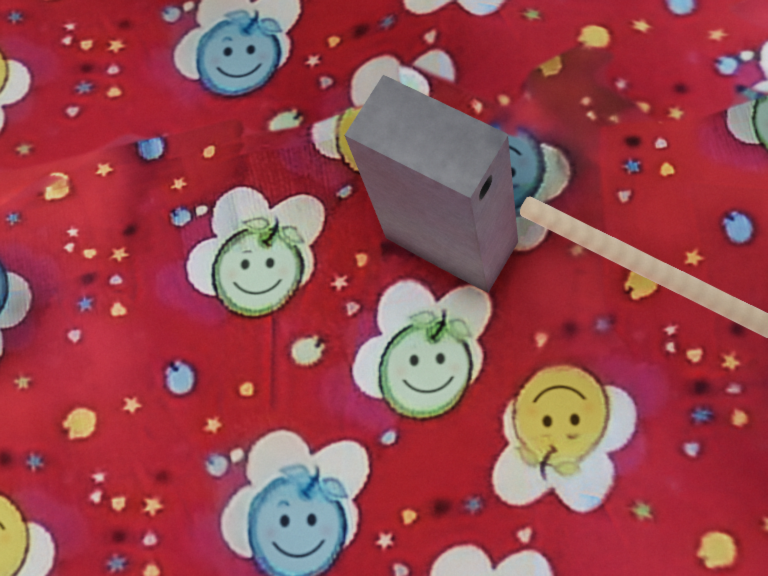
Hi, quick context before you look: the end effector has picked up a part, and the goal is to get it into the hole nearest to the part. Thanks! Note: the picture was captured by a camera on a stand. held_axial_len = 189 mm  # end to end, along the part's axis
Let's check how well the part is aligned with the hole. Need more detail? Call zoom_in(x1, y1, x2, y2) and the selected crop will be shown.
zoom_in(470, 120, 680, 330)
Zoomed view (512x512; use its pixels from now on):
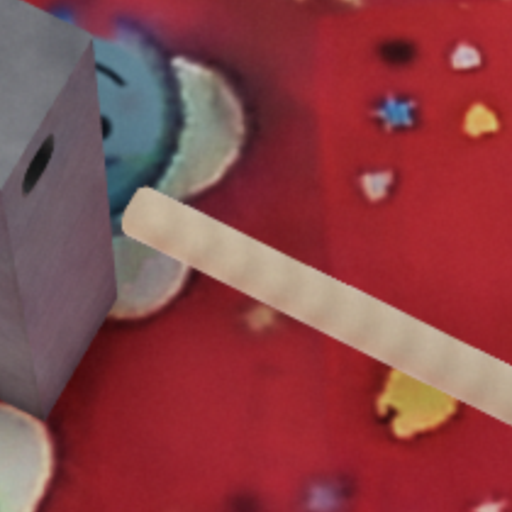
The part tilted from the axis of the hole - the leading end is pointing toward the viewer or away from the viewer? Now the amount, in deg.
toward, 1 degree
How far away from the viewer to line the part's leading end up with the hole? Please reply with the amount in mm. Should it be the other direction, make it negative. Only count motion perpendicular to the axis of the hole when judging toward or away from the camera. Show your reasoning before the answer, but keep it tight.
Leading end at (131, 207), hole at (38, 165)
Gap along the axis ≈ 9.4 mm
Pushed straight in, it lands at (45, 165)
Its miss has a component of 6.2 px away from the viewer
Scale that way ≈ 2.46 px/mm
Offset = 6.2 / 2.46 = 2.5 mm
So: -2.5
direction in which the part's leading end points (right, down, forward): [-0.85, -0.46, 0.26]
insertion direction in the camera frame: [-0.85, -0.45, 0.27]
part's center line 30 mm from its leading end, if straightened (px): (415, 348)
